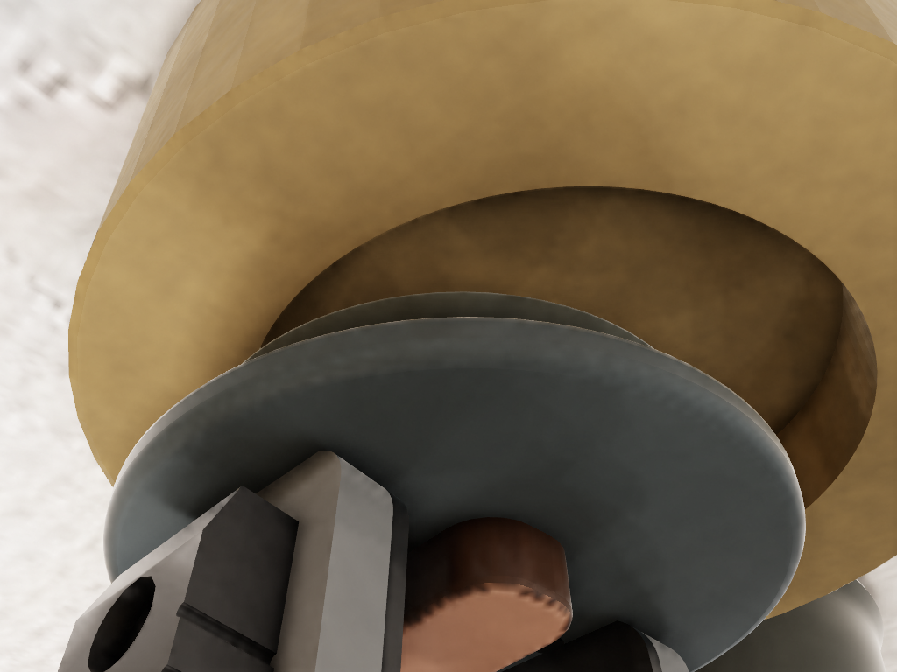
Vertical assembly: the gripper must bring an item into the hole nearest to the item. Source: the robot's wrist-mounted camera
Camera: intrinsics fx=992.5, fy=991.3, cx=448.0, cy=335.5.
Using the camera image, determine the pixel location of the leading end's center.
(452, 473)
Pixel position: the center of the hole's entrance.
(556, 437)
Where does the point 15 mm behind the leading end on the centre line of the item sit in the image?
(457, 613)
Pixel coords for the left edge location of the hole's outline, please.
(252, 454)
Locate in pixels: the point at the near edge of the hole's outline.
(554, 187)
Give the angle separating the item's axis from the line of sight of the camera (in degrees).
53°
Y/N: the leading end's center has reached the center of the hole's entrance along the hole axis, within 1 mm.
no
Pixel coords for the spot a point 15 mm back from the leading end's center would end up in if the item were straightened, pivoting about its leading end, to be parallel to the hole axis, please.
(454, 611)
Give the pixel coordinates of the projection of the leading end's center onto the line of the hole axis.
(563, 502)
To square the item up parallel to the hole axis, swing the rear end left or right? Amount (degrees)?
left, 1°
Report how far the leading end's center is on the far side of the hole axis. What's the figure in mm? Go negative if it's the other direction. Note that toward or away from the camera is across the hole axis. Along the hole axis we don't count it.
-5.8
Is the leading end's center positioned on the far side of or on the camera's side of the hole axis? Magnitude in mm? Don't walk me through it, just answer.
camera's side, 5.8 mm
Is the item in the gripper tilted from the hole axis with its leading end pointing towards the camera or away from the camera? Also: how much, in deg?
towards, 1°
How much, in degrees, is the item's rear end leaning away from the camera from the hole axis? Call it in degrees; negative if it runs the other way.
1
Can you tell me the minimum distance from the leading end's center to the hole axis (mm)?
12.3 mm
